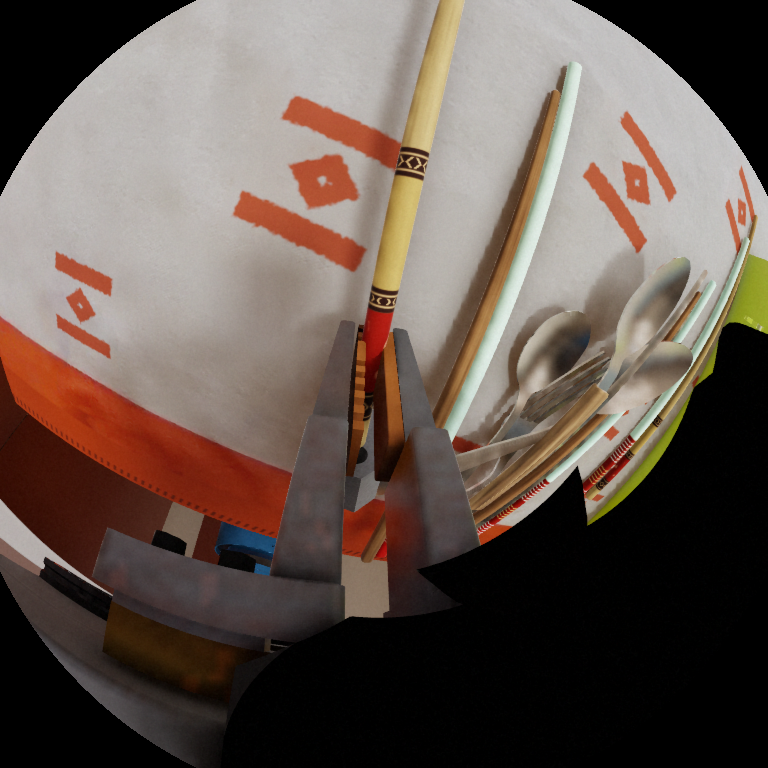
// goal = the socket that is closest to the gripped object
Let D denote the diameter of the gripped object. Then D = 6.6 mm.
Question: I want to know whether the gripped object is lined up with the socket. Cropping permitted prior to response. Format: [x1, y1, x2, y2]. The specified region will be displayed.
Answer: [310, 400, 410, 500]
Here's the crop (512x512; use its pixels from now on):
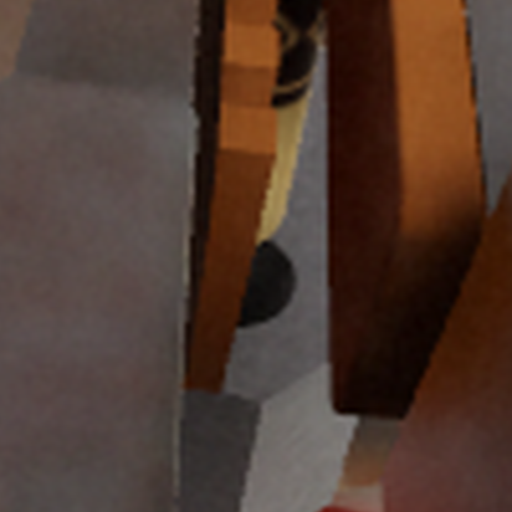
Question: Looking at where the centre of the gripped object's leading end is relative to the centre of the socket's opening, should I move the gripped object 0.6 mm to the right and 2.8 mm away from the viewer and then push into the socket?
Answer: No. That move goes the wrong way. Move the gripped object 0.6 mm to the right and 2.8 mm toward the viewer. Then push it straight in.
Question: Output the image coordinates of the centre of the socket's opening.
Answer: [230, 275]
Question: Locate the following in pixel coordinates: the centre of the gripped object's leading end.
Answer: [229, 216]
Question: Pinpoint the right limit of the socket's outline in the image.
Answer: [296, 286]
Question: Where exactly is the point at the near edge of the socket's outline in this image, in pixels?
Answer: [221, 326]
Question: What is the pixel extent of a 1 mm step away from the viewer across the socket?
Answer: 11.8
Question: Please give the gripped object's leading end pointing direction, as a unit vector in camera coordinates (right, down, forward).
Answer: [-0.19, 0.81, 0.56]
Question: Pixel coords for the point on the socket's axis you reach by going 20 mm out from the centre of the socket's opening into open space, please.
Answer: [271, 40]
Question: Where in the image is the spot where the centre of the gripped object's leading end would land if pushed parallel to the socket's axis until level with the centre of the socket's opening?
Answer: [225, 241]
